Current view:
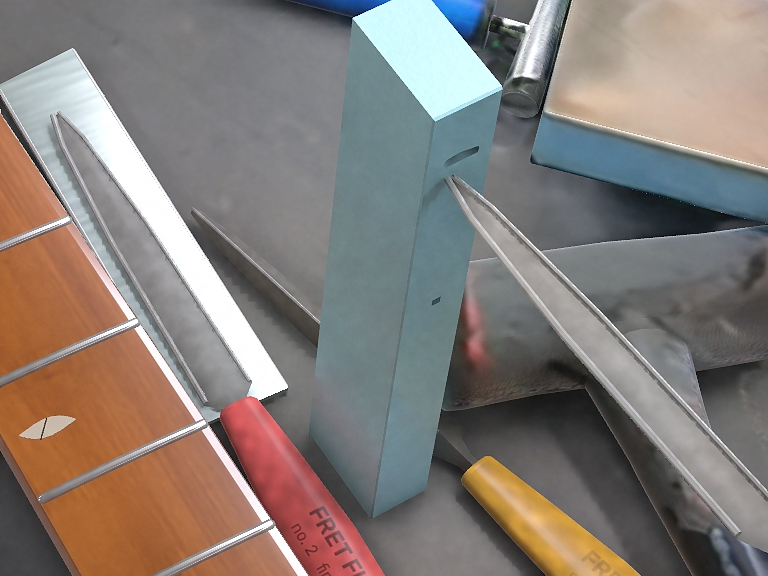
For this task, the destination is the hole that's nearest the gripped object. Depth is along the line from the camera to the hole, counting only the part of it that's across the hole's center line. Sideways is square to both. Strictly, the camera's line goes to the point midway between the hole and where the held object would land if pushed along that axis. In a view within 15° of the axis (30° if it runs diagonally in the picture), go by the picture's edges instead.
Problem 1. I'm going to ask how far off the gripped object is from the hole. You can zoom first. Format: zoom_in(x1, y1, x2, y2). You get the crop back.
zoom_in(370, 120, 550, 300)
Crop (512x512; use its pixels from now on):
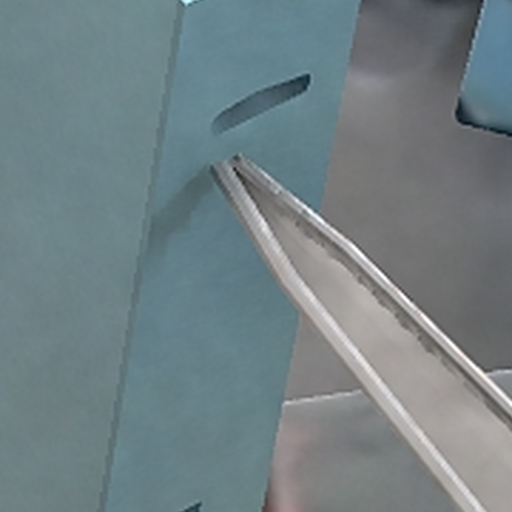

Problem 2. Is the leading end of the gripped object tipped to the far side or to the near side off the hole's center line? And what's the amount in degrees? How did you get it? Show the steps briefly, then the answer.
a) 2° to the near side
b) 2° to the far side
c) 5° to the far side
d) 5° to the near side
If it were straight, the gripped object would be seen about 64° from end-on
It's seen about 59° from end-on
Its rear end leans 64 - 59 = 5° to the near side, so its leading end points to the far side
Answer: c

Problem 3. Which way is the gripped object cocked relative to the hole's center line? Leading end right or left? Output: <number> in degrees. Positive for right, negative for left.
-3

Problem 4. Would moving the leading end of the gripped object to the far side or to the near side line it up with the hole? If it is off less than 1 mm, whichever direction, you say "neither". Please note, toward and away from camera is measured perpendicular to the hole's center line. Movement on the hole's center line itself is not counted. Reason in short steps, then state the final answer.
Leading end at (225, 163), hole at (261, 101)
Gap along the axis ≈ 0.5 mm
Pushed straight in, it lands at (221, 158)
Its miss has a component of 19.6 px to the far side
Scale that way ≈ 6.43 px/mm
Offset = 19.6 / 6.43 = 3.0 mm
Answer: near side
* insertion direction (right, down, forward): [-0.55, -0.72, 0.42]
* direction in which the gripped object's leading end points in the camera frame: [-0.56, -0.66, 0.51]
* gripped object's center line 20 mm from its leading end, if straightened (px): (388, 369)
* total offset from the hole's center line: 5.5 mm
